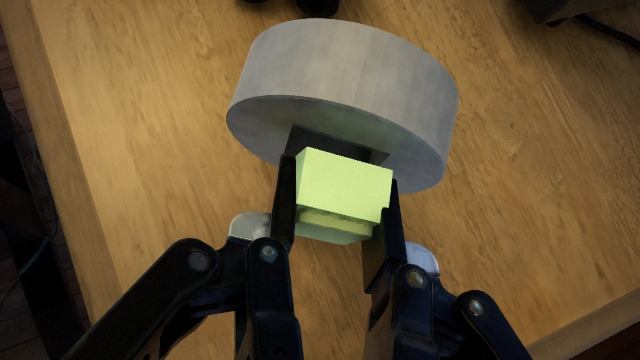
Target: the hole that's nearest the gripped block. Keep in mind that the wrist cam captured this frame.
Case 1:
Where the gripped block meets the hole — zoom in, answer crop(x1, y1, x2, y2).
crop(240, 90, 460, 310)
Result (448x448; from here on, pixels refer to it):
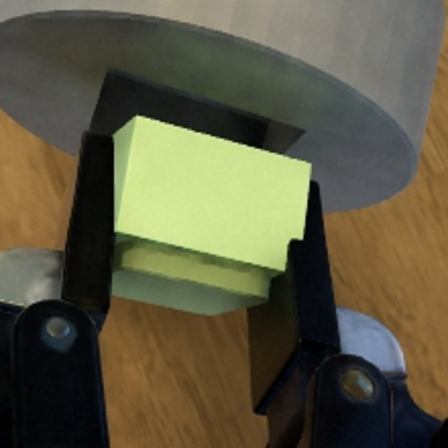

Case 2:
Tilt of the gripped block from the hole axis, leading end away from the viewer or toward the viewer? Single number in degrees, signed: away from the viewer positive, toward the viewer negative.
-1

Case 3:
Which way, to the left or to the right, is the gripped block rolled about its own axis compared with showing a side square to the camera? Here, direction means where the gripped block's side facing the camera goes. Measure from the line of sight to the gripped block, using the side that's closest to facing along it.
Right

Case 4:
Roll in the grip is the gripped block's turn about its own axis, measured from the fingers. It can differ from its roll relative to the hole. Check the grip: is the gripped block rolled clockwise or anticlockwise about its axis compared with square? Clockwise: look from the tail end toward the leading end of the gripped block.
Clockwise

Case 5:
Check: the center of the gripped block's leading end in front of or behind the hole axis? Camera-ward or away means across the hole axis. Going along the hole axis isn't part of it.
In front

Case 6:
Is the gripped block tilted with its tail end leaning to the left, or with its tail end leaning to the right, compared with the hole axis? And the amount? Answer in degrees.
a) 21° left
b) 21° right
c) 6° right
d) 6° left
c

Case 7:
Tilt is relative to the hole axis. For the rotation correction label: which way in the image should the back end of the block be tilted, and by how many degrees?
Left, 6°

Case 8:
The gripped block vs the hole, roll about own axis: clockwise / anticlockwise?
Clockwise

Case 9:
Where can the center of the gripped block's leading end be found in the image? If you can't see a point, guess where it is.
(190, 162)

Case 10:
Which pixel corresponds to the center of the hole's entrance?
(188, 131)

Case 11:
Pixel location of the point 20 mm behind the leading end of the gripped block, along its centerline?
(173, 272)

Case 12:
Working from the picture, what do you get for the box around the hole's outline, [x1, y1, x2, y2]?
[87, 66, 307, 184]

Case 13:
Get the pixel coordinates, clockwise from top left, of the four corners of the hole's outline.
(108, 66), (307, 130), (253, 184), (87, 132)

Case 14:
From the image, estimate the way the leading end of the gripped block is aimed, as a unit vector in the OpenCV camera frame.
[0.15, -0.95, 0.28]

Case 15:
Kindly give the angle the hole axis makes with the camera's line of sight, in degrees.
69°

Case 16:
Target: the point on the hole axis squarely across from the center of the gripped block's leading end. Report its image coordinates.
(174, 182)

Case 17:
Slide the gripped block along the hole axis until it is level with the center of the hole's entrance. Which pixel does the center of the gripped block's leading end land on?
(205, 108)
